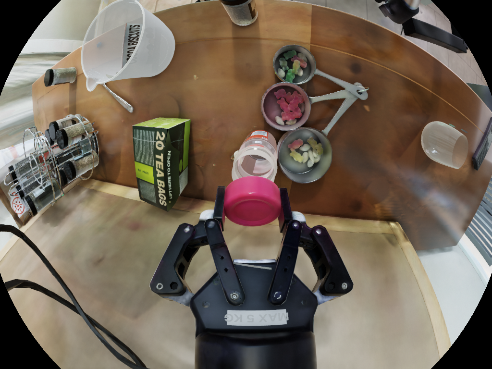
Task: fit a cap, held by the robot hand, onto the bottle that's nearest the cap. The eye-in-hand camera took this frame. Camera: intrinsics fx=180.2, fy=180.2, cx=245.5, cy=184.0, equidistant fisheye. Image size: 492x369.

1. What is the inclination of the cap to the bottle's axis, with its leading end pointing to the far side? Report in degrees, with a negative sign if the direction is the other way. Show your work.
Leading end at [252, 195]
20 mm back along its center line: [252, 213]
If it were straight, that would be at [249, 207]
The difference has a component of 5.8 px to the far side
At about 0.93 px/mm, that's 5.8 / 0.93 = 6.2 mm
Its rear end leans asin(6.2 / 20) = 18° that way, so its leading end points to the near side
Final answer: -18
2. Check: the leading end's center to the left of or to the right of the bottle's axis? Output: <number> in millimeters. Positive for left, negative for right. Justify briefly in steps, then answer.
Leading end at [252, 195], bottle at [254, 168]
Gap along the axis ≈ 41.1 mm
Pushed straight on, it lands at [256, 177]
Its miss has a component of 3.3 px right
Scale that way ≈ 0.88 px/mm
Offset = 3.3 / 0.88 = 3.8 mm
Final answer: -3.8
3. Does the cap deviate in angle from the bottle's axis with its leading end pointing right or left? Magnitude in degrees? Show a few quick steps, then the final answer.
Leading end at [252, 195]
20 mm back along its center line: [252, 213]
If it were straight, that would be at [249, 207]
The difference has a component of 4.0 px right
At about 1.15 px/mm, that's 4.0 / 1.15 = 3.5 mm
Its rear end leans asin(3.5 / 20) = 10° that way, so its leading end points left
Final answer: 10° left
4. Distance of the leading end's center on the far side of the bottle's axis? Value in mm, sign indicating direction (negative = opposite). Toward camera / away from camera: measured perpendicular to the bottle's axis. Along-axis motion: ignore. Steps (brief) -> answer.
Leading end at [252, 195], bottle at [254, 168]
Gap along the axis ≈ 41.1 mm
Pushed straight on, it lands at [256, 177]
Its miss has a component of 8.3 px to the far side
Scale that way ≈ 0.8 px/mm
Offset = 8.3 / 0.8 = 10.4 mm
Final answer: +10.4
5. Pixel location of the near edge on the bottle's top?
[259, 148]
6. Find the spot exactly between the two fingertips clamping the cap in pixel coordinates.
[252, 191]
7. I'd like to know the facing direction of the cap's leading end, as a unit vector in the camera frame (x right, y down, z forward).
[0.01, -0.73, 0.68]
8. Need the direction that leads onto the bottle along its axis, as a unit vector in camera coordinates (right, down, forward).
[0.14, -0.45, 0.88]
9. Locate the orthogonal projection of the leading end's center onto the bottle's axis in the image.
[250, 185]
